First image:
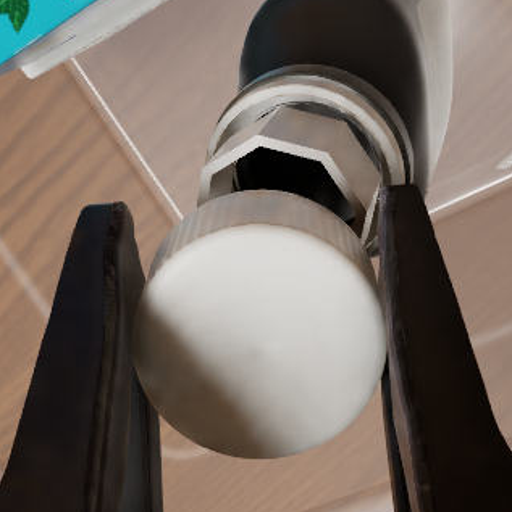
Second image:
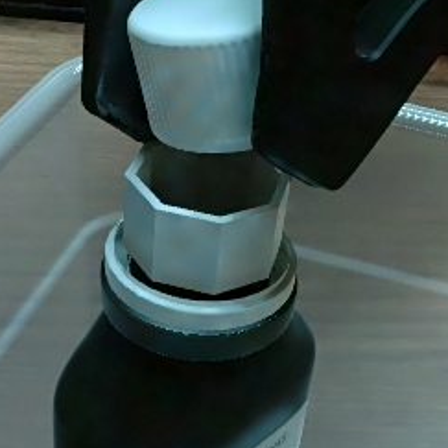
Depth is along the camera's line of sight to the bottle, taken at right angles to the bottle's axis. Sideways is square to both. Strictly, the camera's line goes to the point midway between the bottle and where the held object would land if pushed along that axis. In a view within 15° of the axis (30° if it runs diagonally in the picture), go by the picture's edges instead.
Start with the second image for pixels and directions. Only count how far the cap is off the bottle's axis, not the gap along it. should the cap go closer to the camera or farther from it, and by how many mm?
closer to the camera, 5.2 mm
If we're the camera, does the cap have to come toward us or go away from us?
toward us
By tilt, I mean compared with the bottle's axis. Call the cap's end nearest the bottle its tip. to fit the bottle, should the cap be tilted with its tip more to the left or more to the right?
left
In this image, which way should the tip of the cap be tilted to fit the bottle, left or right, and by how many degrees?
Left, 17 degrees
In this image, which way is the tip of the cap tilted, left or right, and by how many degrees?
Right, 17 degrees
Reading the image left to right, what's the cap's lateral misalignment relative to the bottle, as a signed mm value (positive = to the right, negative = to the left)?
+4.9 mm
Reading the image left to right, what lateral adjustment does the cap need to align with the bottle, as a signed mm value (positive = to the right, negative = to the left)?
-4.9 mm
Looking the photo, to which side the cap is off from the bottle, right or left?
Right
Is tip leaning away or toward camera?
toward
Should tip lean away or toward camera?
away
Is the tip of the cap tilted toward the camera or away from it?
toward
